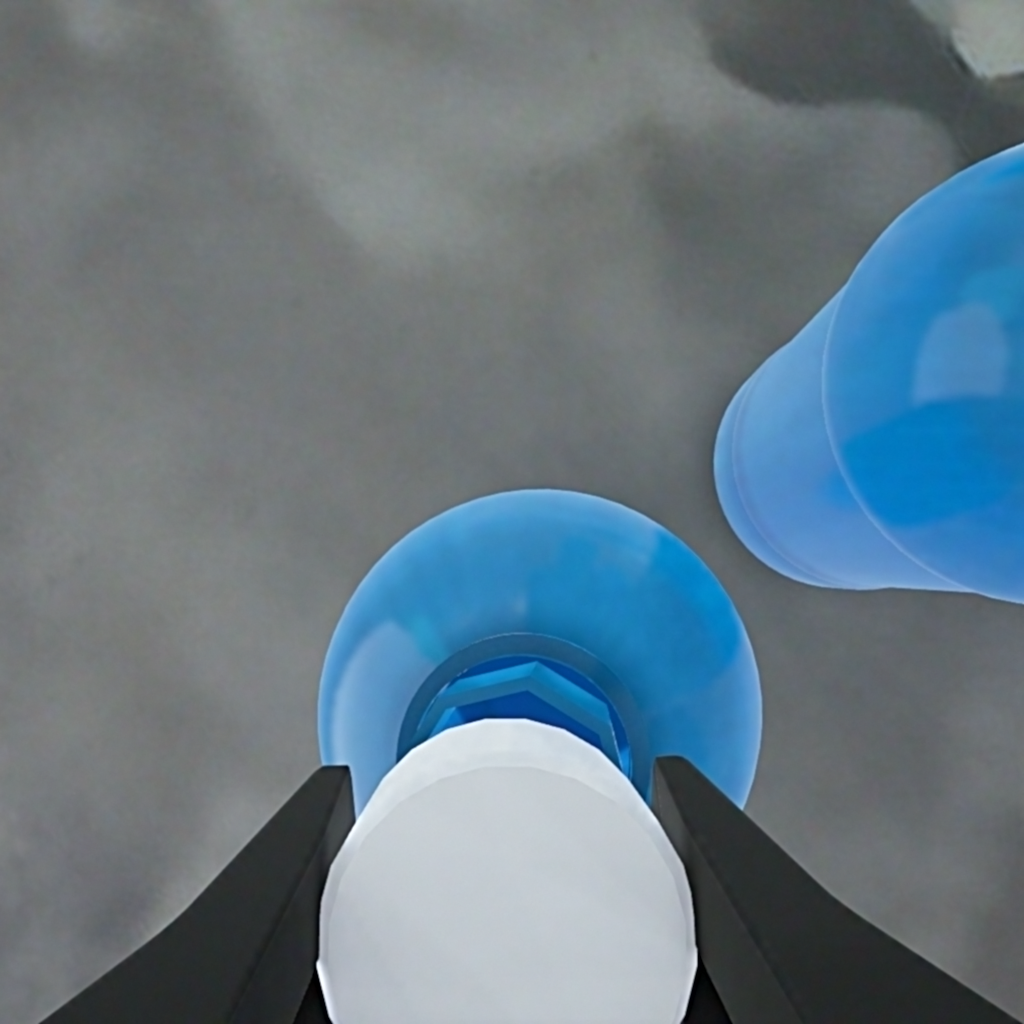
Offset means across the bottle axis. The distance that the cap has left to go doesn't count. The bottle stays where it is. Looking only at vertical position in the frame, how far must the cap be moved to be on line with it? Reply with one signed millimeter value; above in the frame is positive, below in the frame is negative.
+7 mm

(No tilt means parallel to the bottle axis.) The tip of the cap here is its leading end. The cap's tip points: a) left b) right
a
